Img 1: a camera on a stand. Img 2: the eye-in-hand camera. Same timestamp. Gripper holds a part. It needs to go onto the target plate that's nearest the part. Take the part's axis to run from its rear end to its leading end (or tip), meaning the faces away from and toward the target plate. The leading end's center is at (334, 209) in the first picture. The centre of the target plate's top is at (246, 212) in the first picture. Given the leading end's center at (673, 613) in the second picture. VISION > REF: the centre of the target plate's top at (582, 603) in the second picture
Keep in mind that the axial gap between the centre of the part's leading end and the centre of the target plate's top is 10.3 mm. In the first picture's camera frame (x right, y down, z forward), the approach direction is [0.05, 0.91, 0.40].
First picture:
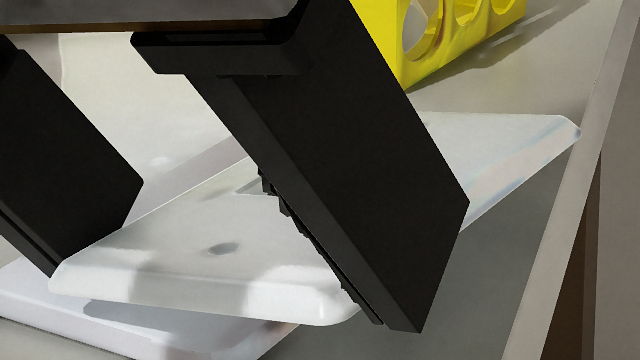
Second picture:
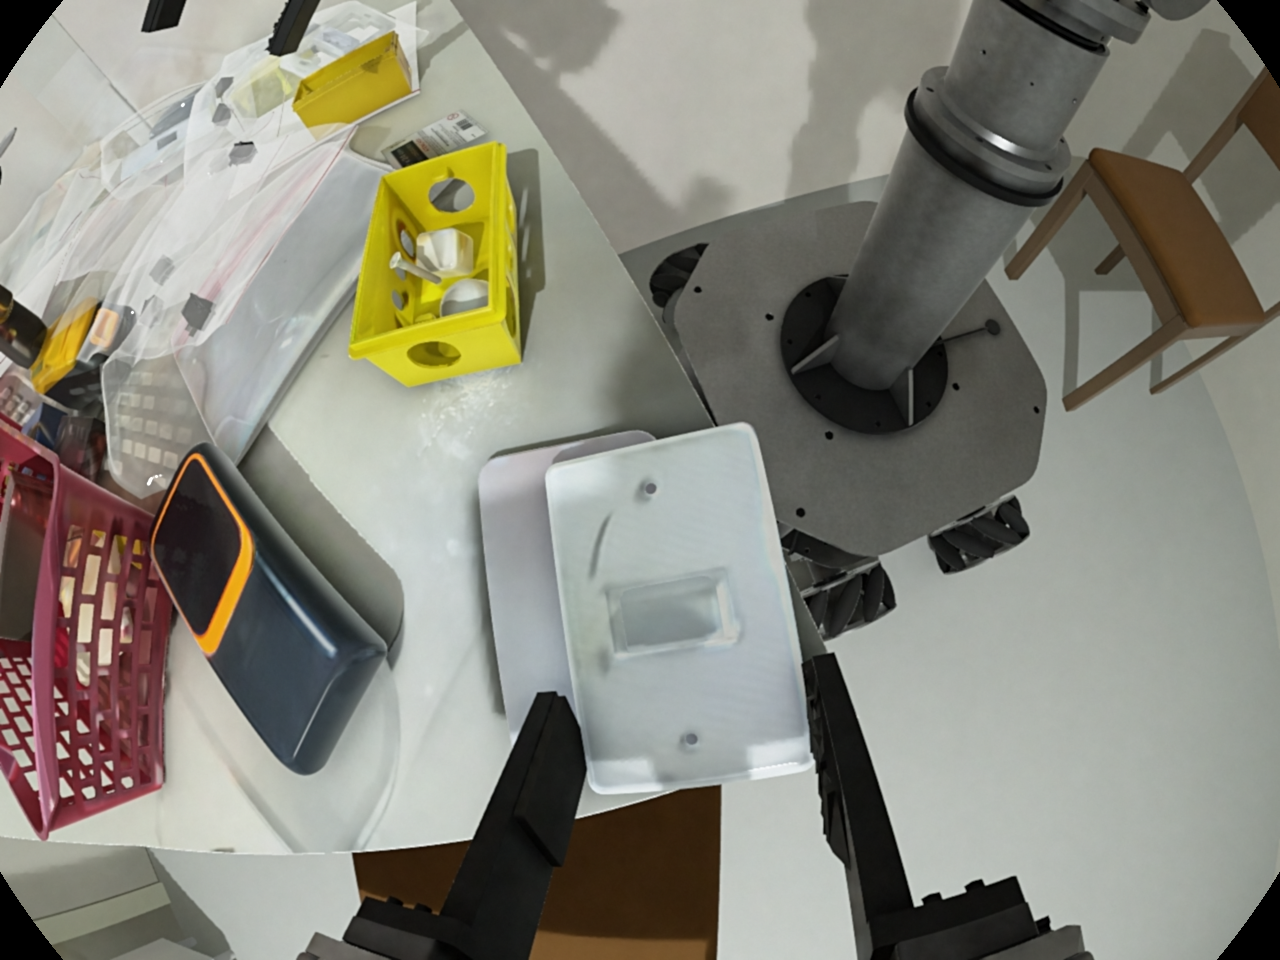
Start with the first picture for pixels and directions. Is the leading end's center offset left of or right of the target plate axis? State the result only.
Right
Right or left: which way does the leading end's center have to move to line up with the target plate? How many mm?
19.9 mm left
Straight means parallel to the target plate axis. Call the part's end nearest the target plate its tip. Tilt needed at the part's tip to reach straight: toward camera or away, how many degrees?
Away, 6°
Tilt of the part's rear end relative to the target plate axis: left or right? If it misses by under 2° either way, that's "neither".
Left
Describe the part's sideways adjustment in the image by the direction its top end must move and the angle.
Right, 6°
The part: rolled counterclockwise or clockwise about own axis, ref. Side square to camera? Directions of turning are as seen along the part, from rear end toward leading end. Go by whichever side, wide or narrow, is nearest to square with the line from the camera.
Clockwise
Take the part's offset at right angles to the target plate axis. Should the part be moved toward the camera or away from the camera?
away from the camera
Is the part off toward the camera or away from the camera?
toward the camera
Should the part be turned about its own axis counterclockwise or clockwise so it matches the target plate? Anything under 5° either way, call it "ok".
ok
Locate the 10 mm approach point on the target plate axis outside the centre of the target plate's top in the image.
(243, 173)
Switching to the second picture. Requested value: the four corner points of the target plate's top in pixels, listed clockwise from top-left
(475, 460), (653, 425), (710, 754), (515, 774)
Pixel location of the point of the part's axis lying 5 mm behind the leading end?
(670, 613)
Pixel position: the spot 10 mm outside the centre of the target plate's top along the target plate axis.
(576, 603)
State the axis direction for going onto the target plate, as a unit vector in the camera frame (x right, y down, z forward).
[0.09, 0.25, 0.96]
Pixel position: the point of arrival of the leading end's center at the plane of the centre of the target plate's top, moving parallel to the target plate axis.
(674, 613)
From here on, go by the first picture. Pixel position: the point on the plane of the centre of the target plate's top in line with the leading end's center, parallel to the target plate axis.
(336, 251)
